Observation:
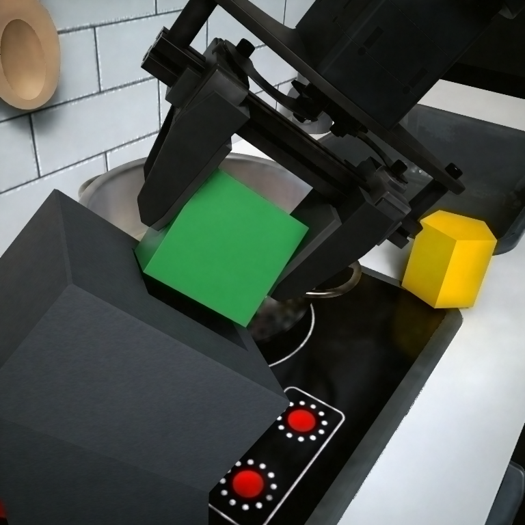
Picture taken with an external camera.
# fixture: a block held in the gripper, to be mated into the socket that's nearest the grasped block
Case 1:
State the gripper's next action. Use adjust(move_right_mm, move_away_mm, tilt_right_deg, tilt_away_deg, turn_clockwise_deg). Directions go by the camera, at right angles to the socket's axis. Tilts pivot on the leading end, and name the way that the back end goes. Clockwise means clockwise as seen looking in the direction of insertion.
adjust(2.6, 4.5, 8, -5, -10)

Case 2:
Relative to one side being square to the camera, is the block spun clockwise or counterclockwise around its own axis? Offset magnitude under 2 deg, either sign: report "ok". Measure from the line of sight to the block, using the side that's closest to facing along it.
counterclockwise
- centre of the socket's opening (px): [189, 299]
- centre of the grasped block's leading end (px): [188, 288]
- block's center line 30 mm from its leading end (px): [238, 209]
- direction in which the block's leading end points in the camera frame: [-0.54, 0.84, 0.06]
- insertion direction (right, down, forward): [-0.65, 0.75, 0.14]
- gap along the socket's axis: 4 mm
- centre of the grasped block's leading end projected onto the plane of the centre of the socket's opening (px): [181, 297]
